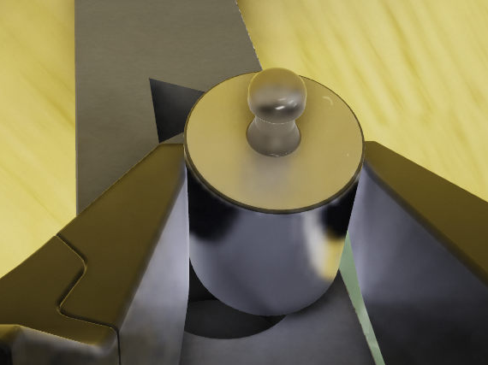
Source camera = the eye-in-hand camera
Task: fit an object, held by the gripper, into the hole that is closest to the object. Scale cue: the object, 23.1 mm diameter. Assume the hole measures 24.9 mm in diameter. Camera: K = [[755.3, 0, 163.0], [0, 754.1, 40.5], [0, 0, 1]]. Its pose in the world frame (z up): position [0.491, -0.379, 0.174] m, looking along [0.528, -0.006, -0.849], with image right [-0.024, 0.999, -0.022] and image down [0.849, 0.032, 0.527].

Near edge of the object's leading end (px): (260, 316)
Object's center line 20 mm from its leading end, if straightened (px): (272, 143)
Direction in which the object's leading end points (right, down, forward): [0.04, 0.71, 0.70]
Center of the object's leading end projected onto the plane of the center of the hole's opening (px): (262, 255)
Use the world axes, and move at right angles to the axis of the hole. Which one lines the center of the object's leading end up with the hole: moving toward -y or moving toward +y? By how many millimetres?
6.7 mm -y
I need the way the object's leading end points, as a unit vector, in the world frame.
[0.97, 0.06, -0.22]
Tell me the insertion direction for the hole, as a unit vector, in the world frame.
[1.00, 0.03, 0.00]
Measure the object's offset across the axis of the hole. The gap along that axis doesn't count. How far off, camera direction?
3.4 mm too far from the camera.
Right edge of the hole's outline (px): (302, 277)
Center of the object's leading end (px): (263, 244)
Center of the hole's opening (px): (219, 268)
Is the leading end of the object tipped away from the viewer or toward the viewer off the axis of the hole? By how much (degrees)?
12.8° away
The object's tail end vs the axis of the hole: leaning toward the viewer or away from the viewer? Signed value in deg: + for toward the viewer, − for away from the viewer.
12.8
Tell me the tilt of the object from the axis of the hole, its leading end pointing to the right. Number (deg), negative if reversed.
0.4
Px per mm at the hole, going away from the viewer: 5.1
